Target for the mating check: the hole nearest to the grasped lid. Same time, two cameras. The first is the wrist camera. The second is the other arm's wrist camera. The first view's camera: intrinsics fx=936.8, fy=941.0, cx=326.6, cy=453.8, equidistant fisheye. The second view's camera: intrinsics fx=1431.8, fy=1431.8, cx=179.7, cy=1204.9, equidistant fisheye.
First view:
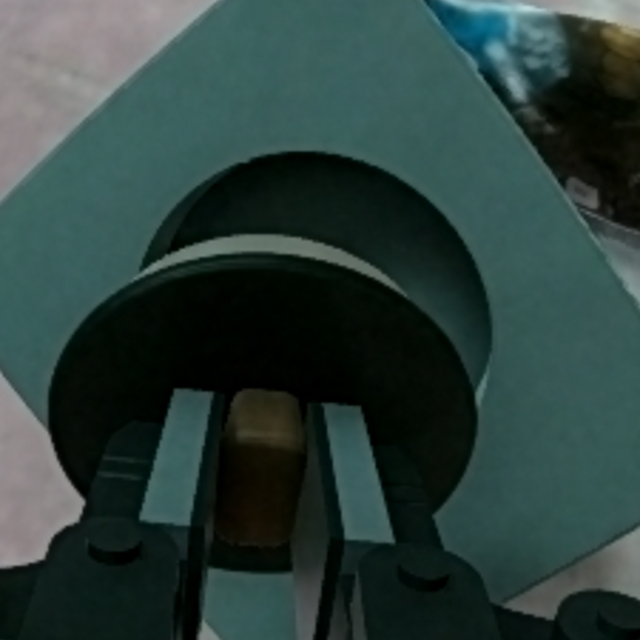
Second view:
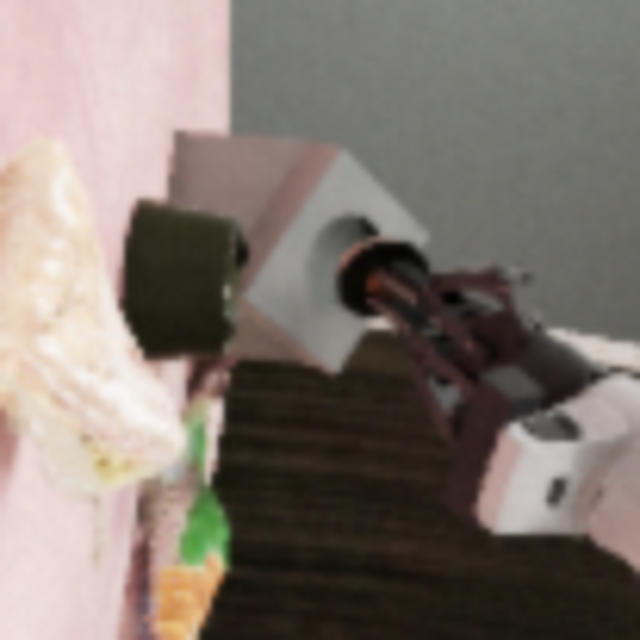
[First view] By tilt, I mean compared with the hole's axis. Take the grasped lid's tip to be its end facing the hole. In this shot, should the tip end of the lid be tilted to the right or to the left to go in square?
It should be tilted to the right.

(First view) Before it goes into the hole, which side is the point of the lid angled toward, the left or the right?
It's angled toward the left.

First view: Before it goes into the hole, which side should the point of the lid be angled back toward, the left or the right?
It should be angled back toward the right.

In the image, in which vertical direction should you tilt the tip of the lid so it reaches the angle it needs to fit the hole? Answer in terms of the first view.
Down

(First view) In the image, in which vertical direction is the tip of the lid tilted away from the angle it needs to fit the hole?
Up

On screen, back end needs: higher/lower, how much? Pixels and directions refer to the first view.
Higher, 23°

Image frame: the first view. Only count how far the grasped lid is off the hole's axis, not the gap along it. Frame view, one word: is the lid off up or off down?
up

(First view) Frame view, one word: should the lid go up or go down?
down

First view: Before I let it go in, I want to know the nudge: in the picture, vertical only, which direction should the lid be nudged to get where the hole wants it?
Down
